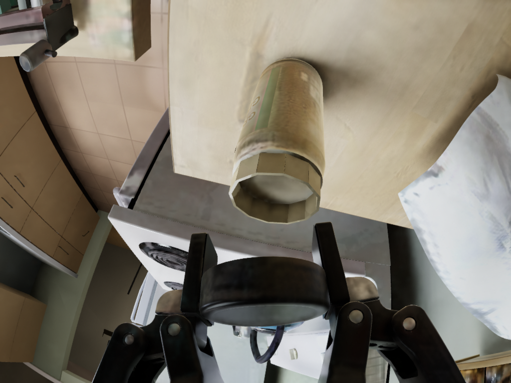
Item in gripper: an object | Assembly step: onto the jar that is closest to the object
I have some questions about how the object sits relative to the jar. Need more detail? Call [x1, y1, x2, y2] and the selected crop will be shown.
[160, 120, 400, 360]
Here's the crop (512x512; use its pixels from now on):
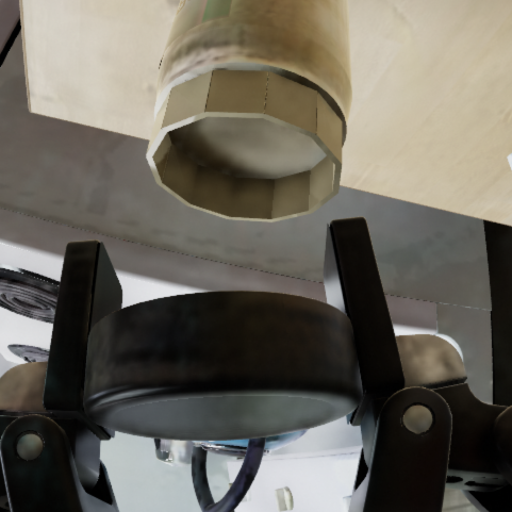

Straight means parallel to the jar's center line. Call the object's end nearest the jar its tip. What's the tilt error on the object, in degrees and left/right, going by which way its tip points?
10.2° left

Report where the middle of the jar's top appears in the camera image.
(243, 174)

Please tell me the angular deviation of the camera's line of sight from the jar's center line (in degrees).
57.2°

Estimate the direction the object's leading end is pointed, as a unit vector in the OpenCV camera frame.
[-0.03, -0.75, 0.66]

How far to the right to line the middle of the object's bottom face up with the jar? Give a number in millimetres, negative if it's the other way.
0

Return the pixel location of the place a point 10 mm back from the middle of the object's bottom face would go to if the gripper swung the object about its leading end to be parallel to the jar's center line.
(212, 393)

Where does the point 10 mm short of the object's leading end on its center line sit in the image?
(223, 393)

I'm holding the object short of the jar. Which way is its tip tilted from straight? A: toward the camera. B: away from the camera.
B

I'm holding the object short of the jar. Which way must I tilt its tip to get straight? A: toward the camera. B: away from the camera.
A

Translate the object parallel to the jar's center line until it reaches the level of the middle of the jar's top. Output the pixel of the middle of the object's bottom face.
(244, 175)

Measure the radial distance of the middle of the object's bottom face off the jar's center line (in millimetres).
0 mm
